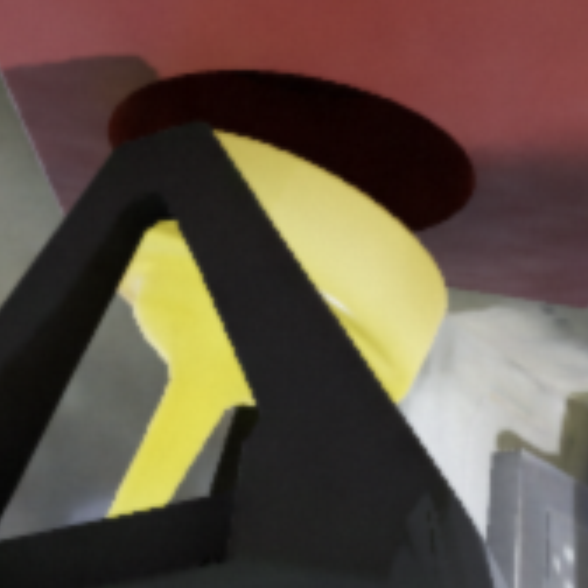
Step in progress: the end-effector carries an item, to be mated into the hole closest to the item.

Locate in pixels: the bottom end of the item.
[284, 238]
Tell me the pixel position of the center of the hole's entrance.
[289, 169]
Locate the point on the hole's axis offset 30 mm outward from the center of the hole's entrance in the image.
[258, 349]
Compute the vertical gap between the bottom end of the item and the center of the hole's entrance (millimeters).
9 mm
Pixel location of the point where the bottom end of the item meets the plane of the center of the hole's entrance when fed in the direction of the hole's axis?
[292, 188]
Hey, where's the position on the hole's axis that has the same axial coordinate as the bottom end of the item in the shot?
[280, 220]
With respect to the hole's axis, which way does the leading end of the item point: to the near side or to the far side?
far side
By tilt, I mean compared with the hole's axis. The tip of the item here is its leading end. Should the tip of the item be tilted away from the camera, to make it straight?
No
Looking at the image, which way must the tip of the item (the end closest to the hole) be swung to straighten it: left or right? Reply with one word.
left
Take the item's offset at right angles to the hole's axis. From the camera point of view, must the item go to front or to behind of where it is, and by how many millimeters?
To front, 7 mm
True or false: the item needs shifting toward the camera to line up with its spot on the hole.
True
